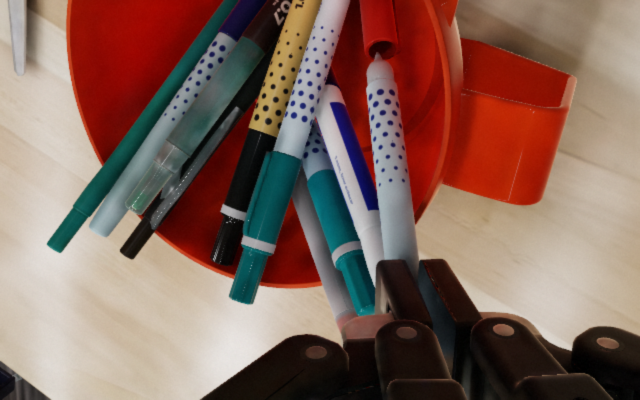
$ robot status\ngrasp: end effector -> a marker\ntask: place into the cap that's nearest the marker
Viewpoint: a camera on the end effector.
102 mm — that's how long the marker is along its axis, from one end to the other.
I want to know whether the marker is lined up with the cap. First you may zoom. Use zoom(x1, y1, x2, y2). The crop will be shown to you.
zoom(340, 10, 470, 140)
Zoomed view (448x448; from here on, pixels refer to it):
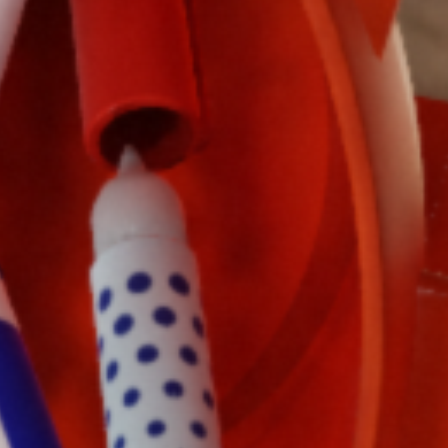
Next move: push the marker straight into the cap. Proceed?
Not yet. Shift the marker 1.7 mm to the right. Then guide it straight in.
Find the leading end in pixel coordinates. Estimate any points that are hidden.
(129, 147)
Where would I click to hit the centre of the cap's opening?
(145, 139)
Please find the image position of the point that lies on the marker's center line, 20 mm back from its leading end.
(148, 312)
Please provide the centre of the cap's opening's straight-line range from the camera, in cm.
21.8 cm
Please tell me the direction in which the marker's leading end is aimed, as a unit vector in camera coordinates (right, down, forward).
[-0.05, -0.88, 0.48]
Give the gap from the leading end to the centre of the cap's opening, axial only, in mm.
0.9
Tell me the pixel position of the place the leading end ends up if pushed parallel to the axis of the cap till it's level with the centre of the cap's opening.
(128, 140)
